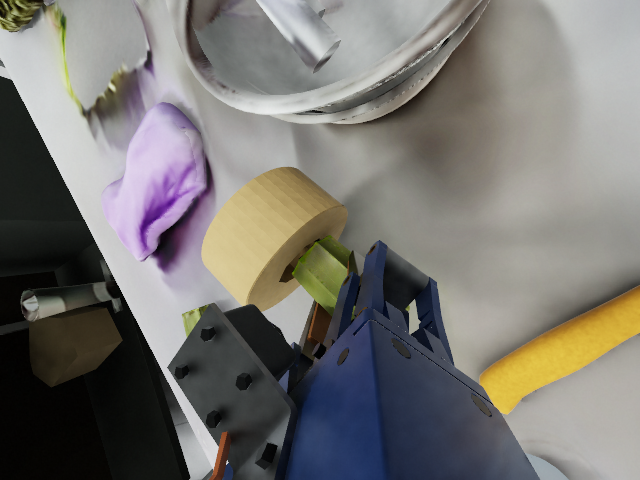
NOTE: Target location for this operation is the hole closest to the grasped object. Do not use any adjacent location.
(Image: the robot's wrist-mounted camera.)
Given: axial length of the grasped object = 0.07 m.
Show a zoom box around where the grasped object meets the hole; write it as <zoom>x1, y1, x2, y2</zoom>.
<zoom>260, 160, 380, 280</zoom>
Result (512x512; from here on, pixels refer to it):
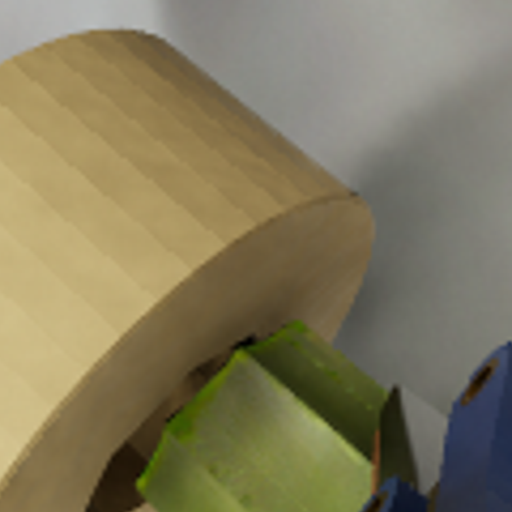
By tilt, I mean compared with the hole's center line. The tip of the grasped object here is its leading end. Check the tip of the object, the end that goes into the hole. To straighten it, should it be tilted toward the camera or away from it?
Toward the camera
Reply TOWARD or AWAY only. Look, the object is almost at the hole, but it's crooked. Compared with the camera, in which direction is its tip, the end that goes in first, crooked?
AWAY
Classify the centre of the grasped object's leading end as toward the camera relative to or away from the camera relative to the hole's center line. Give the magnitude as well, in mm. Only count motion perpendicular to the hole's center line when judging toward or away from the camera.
Can't tell exactly from this view: somewhere between 6.0 mm toward and 6.0 mm away. A closer look or another angle would help.
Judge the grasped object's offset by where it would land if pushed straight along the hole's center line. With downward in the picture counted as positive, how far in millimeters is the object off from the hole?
-8.1 mm
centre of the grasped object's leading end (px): [222, 409]
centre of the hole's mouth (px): [178, 435]
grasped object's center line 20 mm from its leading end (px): [309, 492]
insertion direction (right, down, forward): [-0.72, -0.63, 0.28]
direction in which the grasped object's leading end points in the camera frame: [-0.70, -0.64, 0.32]
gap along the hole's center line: 3.6 mm
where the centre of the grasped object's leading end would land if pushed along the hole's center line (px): [207, 395]
